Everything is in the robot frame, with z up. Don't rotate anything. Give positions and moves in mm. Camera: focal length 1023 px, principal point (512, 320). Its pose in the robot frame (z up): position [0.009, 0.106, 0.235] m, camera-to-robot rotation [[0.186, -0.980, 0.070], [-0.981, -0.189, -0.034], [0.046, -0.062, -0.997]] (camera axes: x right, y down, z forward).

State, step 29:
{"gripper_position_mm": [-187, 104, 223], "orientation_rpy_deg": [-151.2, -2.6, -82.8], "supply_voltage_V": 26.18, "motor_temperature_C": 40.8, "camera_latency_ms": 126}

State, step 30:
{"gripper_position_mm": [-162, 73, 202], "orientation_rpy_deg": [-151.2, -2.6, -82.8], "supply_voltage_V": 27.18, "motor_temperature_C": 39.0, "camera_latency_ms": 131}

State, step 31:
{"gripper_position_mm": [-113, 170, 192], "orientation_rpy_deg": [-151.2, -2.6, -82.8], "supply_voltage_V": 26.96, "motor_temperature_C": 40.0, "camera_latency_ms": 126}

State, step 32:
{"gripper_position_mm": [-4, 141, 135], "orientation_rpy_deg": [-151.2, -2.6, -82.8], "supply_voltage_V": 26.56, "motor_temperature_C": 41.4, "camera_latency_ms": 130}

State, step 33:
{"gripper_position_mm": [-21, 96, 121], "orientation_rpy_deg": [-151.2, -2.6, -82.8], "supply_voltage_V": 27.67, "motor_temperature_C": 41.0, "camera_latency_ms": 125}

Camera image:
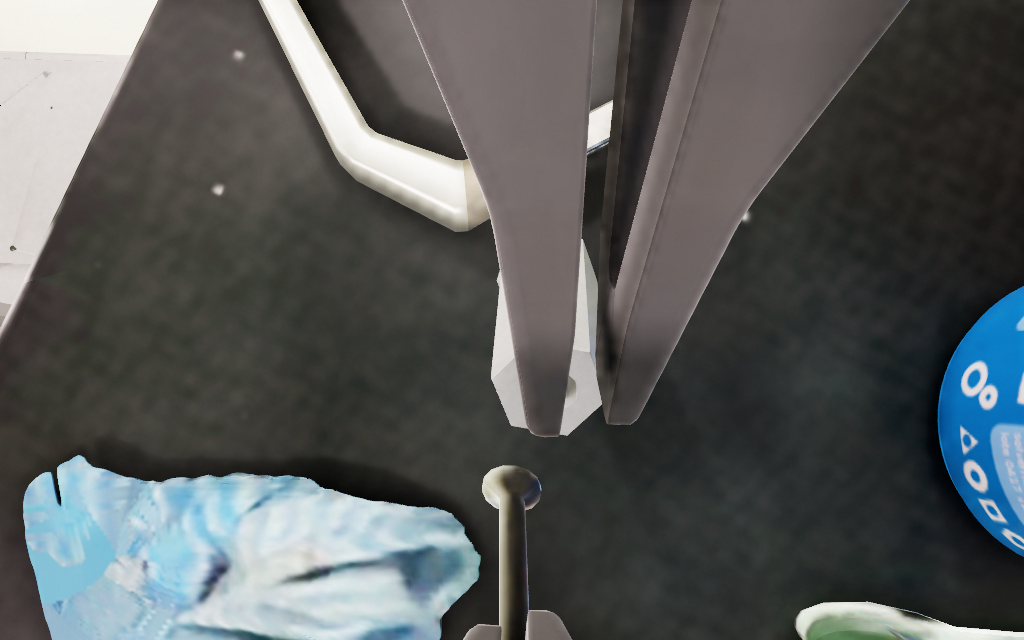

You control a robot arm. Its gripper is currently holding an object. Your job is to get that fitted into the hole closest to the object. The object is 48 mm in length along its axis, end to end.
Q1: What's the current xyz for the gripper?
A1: [-21, 96, 121]
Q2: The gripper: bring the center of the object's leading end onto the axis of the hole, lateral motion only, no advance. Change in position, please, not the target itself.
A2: [-1, -5, -1]
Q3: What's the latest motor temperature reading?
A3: 41.0 C
